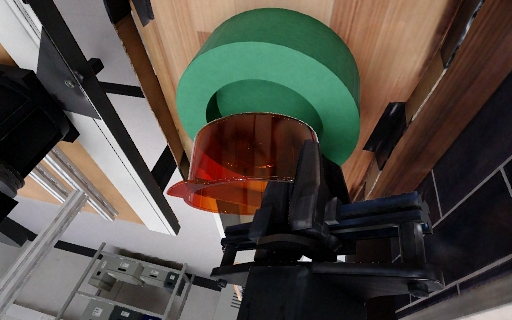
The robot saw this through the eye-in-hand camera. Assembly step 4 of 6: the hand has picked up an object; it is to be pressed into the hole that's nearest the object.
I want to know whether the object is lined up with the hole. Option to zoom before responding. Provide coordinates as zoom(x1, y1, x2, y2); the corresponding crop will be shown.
zoom(140, 0, 400, 260)
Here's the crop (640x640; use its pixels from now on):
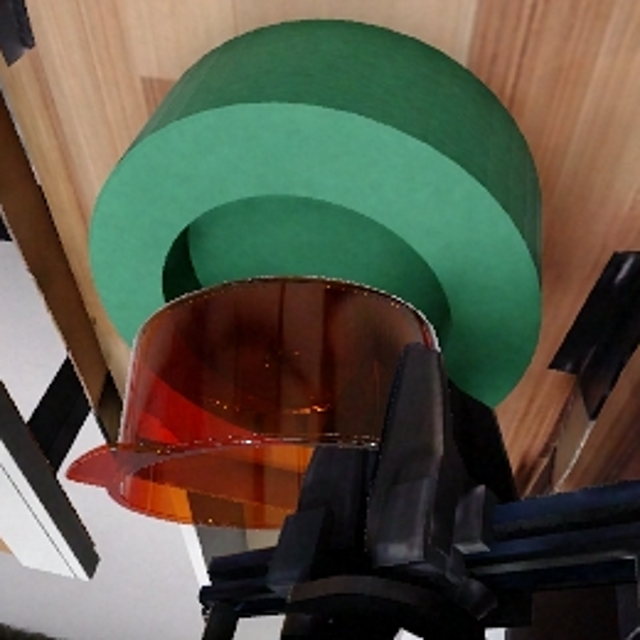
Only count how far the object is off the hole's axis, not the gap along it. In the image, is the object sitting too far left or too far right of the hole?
Left
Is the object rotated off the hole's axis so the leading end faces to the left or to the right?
left
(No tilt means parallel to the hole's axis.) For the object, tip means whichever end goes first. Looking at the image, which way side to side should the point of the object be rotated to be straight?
Right
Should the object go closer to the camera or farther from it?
Farther
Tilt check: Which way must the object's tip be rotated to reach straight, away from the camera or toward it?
The tip must be rotated 13° away from the camera.
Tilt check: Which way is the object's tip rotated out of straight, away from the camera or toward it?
The tip is rotated 13° toward the camera.
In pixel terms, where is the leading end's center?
[285, 353]
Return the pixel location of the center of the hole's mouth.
[301, 322]
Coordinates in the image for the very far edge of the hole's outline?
[274, 403]
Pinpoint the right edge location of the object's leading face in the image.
[426, 359]
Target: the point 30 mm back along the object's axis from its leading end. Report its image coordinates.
[287, 462]
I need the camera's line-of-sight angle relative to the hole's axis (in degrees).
47°
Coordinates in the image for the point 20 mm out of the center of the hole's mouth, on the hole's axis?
[284, 375]
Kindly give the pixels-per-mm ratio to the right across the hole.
3.6
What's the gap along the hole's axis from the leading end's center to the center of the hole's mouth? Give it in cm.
1.46 cm
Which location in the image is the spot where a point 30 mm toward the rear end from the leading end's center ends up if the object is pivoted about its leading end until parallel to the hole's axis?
[254, 444]
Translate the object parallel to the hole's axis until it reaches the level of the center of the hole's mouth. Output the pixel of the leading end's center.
[297, 315]
